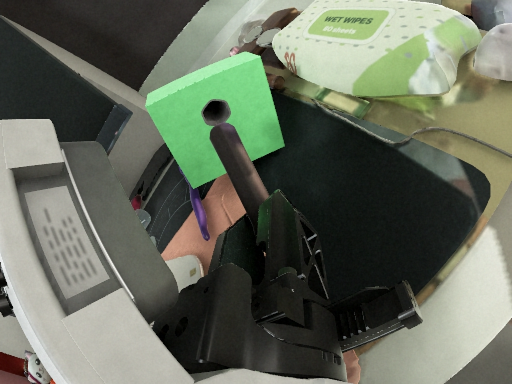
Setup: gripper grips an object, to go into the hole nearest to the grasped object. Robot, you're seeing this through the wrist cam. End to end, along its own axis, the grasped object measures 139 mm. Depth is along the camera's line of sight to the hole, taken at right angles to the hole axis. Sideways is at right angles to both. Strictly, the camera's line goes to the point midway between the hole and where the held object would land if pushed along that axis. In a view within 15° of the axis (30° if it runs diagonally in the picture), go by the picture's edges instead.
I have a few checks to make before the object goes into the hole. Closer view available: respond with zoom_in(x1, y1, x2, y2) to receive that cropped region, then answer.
zoom_in(180, 70, 320, 210)
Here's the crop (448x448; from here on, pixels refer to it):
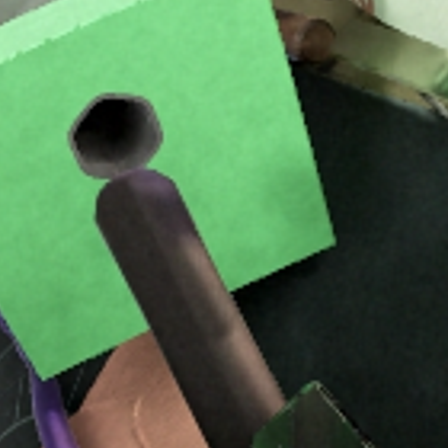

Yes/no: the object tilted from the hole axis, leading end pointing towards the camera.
yes

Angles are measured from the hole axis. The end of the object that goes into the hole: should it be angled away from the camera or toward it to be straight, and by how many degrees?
Away from the camera, 23°

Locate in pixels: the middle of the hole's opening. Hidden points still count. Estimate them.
(116, 137)

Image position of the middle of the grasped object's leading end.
(128, 191)

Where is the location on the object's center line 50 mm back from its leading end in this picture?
(225, 383)

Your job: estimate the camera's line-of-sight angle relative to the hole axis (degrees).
23°

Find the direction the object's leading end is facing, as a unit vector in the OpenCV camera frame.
[-0.42, -0.82, 0.40]

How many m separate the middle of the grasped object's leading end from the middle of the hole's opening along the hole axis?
0.0305 m

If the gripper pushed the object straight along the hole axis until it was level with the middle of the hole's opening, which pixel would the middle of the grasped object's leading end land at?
(101, 144)
